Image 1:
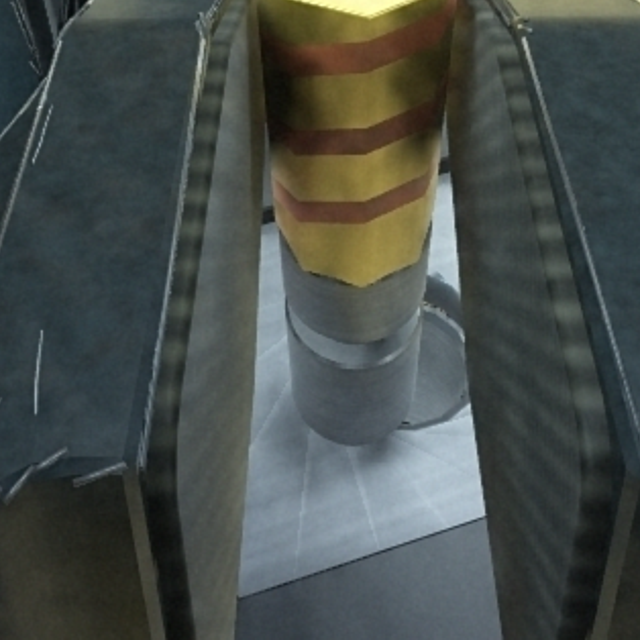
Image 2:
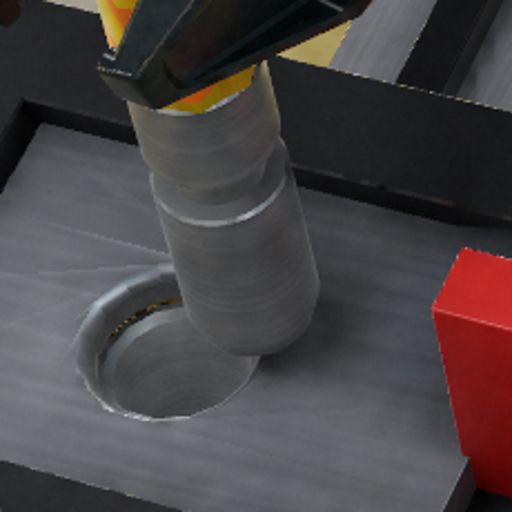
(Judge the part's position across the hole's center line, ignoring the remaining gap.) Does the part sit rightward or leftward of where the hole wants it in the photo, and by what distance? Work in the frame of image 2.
Rightward, 7.8 mm

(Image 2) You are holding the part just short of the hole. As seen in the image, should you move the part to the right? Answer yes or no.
No
